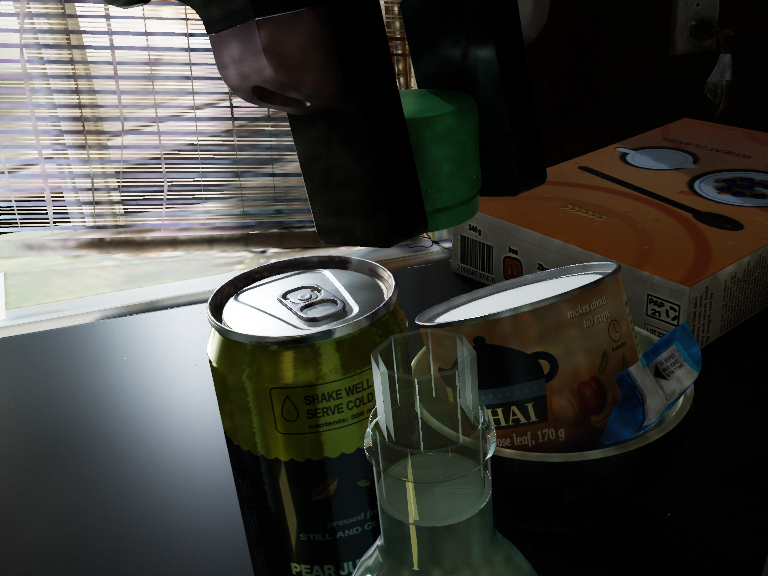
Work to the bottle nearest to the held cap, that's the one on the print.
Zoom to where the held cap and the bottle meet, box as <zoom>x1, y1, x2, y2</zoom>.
<zoom>240, 60, 620, 440</zoom>
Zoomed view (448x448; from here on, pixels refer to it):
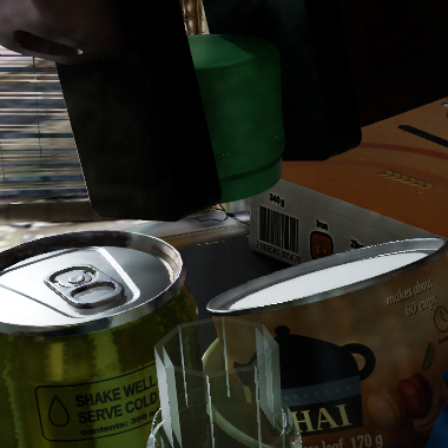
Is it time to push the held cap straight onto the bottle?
No. Move the held cap 6 mm closer to the camera. Then push it straight on.
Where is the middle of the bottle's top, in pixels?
(215, 345)
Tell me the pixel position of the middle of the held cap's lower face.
(203, 176)
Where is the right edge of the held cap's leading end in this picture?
(282, 171)
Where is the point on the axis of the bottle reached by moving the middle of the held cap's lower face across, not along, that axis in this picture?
(202, 189)
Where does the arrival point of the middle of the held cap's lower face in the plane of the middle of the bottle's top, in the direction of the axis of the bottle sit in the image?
(215, 327)
